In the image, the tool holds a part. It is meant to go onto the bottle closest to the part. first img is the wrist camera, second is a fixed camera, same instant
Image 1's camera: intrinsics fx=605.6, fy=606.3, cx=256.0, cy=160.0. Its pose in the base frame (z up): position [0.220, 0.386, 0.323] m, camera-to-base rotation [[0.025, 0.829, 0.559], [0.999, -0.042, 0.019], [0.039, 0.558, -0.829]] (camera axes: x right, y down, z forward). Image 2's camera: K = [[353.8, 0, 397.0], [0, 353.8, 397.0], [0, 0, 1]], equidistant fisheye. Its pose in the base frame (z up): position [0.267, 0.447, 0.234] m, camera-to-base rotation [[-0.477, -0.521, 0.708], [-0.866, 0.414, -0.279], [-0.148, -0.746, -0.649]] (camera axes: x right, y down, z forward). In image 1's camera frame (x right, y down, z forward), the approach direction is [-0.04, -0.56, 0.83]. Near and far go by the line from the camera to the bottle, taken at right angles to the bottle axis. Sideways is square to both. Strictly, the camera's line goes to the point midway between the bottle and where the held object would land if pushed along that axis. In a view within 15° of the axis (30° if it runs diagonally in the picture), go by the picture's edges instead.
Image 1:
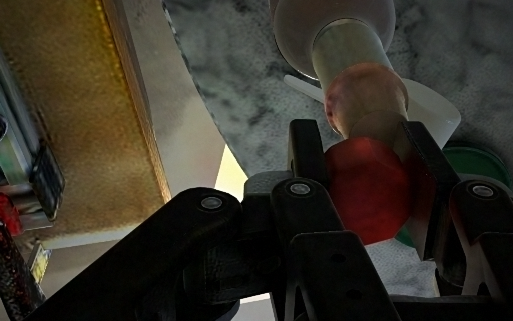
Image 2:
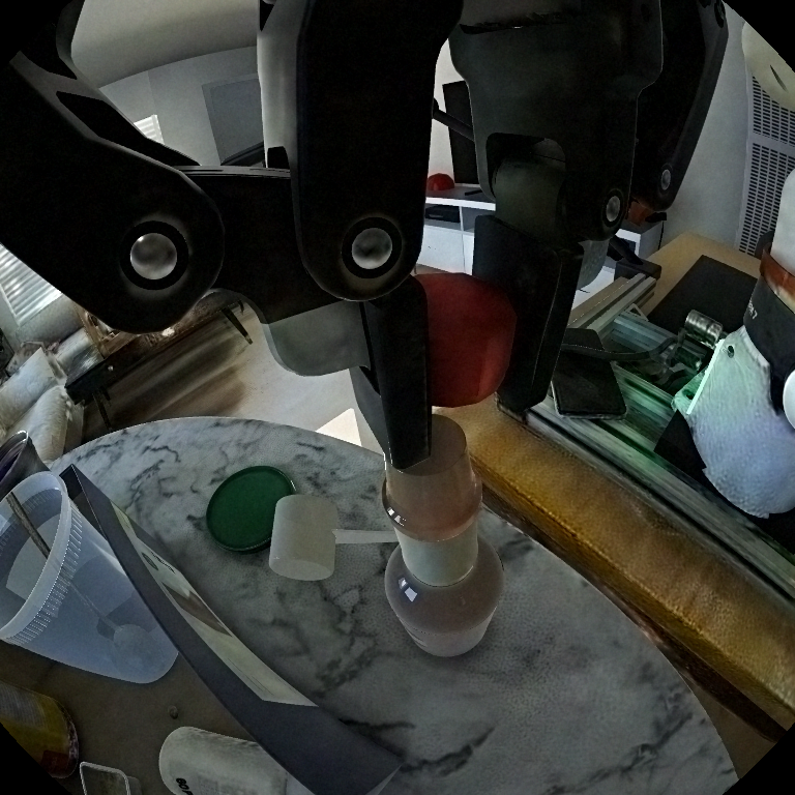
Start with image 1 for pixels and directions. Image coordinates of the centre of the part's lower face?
[356, 178]
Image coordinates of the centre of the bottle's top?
[379, 137]
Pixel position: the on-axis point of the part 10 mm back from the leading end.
[363, 197]
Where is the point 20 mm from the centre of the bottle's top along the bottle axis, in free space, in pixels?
[395, 177]
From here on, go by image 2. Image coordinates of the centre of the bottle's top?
[424, 442]
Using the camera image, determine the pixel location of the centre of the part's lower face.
[445, 362]
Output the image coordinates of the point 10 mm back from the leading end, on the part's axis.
[447, 322]
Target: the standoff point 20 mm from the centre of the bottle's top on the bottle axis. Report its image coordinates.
[413, 368]
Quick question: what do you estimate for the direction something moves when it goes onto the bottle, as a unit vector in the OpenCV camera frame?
[0.15, 0.75, 0.65]
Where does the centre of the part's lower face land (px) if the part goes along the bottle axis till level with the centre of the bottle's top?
[449, 415]
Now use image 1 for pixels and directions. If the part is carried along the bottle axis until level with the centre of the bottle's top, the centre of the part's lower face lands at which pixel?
[347, 148]
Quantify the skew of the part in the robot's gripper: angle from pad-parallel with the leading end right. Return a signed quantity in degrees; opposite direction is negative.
0
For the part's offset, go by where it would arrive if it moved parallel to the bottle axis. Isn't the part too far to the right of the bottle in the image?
No
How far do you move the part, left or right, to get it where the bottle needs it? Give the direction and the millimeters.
9.6 mm right
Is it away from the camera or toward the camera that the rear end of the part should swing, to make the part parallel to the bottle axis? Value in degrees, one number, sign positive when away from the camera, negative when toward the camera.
7
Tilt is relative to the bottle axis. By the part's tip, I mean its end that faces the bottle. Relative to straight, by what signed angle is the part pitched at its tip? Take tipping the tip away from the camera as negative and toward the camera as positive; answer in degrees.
-7°
